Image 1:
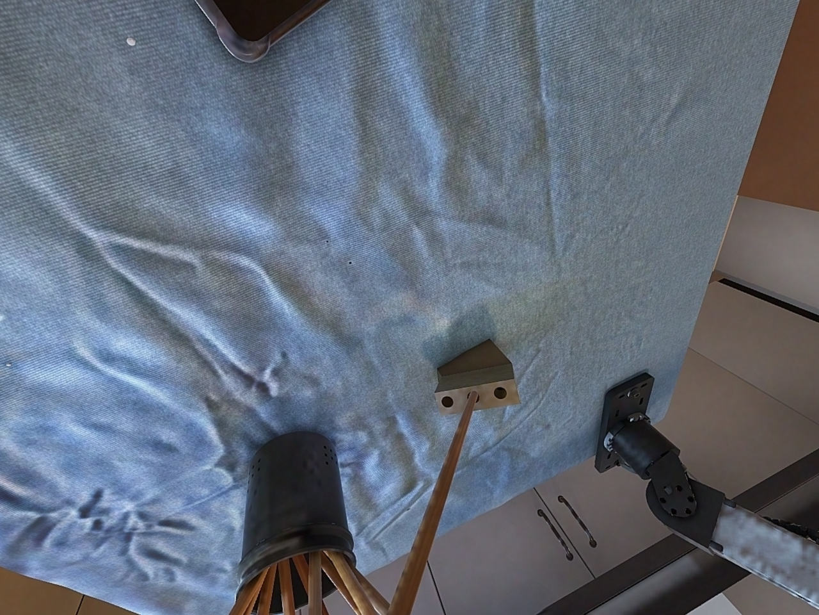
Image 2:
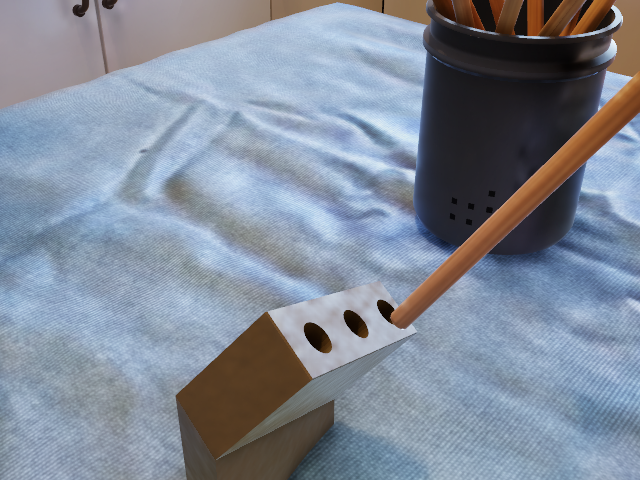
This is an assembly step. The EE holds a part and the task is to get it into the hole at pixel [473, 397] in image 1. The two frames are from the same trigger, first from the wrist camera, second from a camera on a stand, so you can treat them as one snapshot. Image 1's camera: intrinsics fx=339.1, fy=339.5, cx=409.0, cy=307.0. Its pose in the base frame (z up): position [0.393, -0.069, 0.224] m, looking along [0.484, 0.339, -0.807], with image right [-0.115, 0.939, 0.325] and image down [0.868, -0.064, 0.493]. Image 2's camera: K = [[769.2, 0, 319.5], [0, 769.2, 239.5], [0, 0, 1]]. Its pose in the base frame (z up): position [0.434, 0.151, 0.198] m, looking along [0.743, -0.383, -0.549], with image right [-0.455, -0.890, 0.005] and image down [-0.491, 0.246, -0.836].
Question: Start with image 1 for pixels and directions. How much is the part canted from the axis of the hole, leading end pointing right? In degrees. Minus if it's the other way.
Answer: 5
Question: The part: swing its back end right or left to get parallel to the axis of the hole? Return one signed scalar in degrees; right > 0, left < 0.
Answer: 5
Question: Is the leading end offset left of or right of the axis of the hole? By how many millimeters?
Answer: Right, 0.3 mm
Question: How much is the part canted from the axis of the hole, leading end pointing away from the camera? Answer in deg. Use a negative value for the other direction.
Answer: -7
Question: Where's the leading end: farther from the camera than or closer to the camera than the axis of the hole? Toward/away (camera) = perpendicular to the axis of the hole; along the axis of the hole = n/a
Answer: Closer
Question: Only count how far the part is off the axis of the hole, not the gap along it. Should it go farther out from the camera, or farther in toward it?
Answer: Farther out from the camera, 8.4 mm.
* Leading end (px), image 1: (474, 393)
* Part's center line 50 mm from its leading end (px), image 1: (461, 432)
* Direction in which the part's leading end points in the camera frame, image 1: [0.34, -0.25, 0.91]
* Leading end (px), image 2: (395, 323)
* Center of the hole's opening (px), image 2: (356, 323)
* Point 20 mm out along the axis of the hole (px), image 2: (405, 281)
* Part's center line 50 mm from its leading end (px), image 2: (533, 192)
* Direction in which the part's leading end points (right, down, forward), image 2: [-0.66, 0.69, 0.30]
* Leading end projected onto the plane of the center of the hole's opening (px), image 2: (365, 348)
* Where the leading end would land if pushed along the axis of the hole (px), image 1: (475, 387)
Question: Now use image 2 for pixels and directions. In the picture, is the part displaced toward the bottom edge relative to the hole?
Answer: Yes
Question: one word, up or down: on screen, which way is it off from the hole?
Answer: down
